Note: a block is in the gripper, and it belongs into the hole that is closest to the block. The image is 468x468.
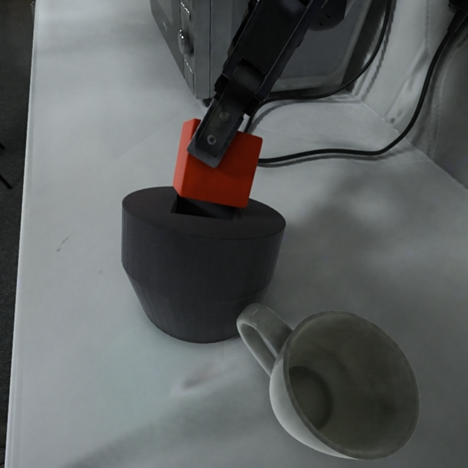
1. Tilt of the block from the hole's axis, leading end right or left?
Left
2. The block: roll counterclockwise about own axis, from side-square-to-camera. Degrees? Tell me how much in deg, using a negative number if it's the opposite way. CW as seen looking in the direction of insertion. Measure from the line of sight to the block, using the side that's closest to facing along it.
14.6
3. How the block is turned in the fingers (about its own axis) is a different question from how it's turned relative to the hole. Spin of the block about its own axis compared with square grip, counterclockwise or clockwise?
Counterclockwise
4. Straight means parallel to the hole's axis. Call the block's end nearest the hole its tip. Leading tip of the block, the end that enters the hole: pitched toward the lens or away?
Toward the lens
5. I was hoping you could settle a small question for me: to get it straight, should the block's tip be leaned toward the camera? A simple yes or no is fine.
No
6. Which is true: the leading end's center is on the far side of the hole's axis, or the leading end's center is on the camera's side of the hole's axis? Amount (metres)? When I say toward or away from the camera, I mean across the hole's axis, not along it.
Unclear from this view: probably between 0.0040 m to the camera's side and 0.0080 m to the far side. A closer look or another angle would help.
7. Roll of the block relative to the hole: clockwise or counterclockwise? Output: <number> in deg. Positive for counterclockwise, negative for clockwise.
11.8
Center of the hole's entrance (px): (207, 206)
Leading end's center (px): (207, 196)
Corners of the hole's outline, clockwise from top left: (177, 193), (236, 201), (243, 221), (169, 212)
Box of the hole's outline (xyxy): [169, 193, 243, 221]
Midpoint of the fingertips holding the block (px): (198, 162)
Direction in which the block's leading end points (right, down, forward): [-0.23, 0.94, 0.24]
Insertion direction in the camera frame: [-0.16, 0.92, 0.36]
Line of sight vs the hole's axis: 73.4°
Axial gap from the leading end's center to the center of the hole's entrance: 0.0074 m
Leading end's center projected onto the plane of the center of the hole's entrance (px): (205, 205)
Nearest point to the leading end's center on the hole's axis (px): (208, 197)
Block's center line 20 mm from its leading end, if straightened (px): (210, 170)
